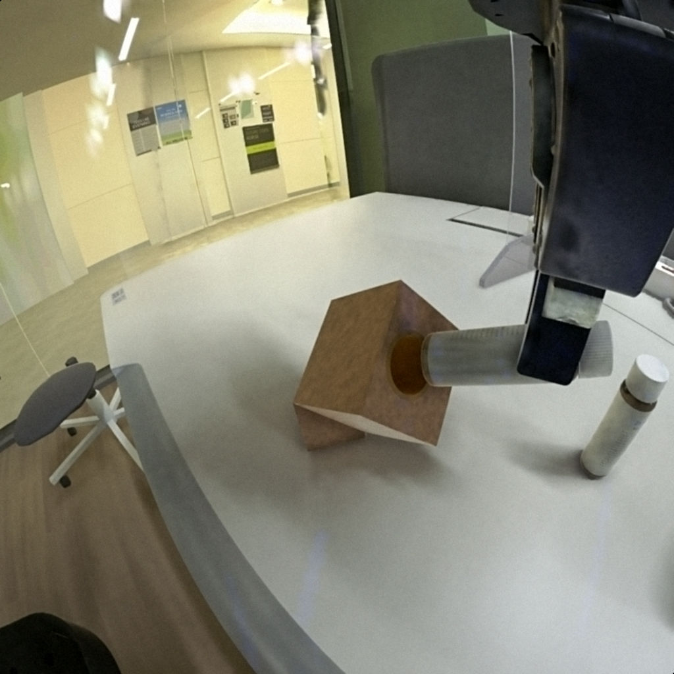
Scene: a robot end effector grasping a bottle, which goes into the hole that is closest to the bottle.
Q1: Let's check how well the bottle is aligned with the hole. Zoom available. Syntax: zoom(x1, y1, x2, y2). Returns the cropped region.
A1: zoom(304, 230, 674, 600)
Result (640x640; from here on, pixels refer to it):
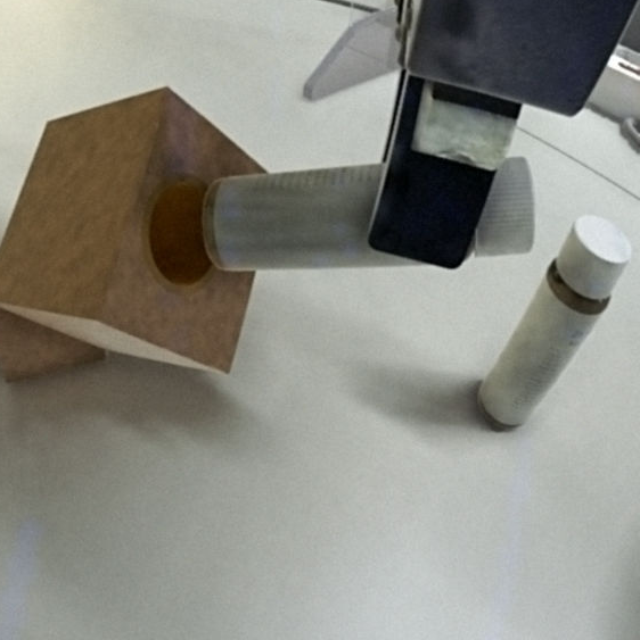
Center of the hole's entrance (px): [185, 234]
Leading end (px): [218, 224]
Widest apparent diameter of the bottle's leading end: 90 px
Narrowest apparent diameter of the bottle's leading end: 35 px
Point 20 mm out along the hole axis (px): [248, 232]
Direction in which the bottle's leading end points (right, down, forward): [-0.77, 0.08, 0.63]
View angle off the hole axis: 48°
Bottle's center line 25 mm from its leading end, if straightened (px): [302, 220]
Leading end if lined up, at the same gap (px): [204, 233]
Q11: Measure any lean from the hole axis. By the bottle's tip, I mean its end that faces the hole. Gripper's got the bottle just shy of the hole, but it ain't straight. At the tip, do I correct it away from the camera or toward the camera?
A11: Away
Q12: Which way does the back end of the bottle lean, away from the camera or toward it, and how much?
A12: Away from the camera, 16 degrees.
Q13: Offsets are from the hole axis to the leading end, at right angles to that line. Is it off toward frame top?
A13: Yes
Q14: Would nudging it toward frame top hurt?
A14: Yes
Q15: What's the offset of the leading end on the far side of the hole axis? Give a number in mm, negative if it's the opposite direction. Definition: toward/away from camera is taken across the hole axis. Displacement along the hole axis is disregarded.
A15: +6
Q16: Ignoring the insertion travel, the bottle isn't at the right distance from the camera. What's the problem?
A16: It's too far from the camera.
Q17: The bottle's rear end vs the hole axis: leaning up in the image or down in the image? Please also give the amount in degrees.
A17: 1° up
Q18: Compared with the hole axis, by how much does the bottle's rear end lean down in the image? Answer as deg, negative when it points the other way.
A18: -1
